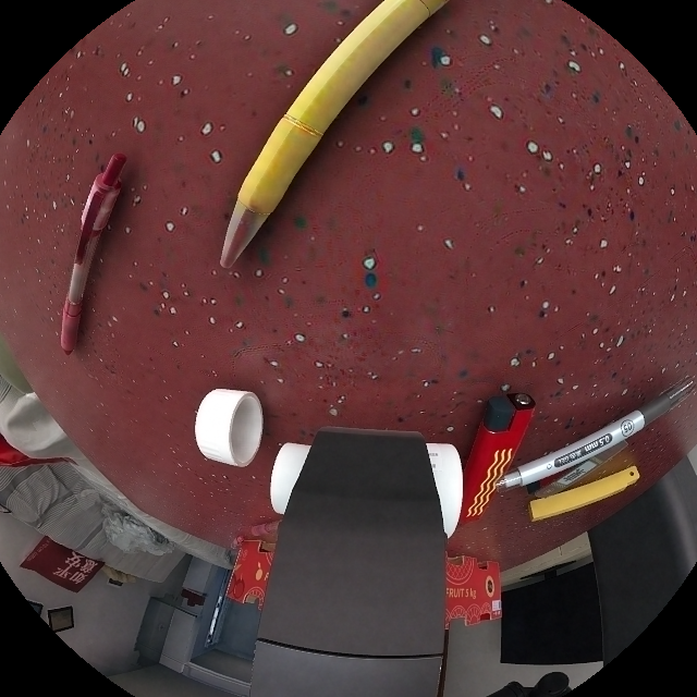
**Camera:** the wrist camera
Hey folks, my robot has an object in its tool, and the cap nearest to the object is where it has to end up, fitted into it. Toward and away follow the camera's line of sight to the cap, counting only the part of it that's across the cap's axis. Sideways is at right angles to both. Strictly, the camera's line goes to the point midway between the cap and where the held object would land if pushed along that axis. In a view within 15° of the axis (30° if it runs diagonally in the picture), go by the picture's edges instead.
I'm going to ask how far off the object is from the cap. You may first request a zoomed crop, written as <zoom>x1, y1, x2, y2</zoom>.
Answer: <zoom>230, 260, 600, 630</zoom>
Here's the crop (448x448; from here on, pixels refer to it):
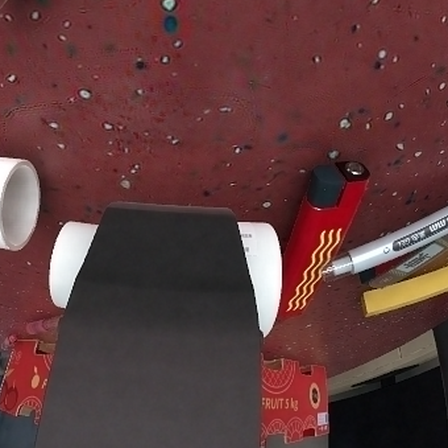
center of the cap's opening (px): (21, 205)
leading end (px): (66, 264)
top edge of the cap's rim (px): (28, 166)
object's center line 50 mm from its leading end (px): (241, 280)
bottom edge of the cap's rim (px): (15, 245)
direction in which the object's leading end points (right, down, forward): [-0.99, -0.05, 0.14]
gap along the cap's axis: 19 mm
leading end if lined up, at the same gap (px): (76, 213)
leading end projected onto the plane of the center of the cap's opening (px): (9, 252)
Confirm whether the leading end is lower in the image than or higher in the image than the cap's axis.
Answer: lower
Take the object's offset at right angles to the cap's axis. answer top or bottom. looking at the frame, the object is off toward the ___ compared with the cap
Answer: bottom
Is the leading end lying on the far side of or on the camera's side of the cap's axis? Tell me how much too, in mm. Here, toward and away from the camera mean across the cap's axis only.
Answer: camera's side, 4 mm
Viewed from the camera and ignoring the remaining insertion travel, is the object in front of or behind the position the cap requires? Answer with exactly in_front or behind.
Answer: in_front
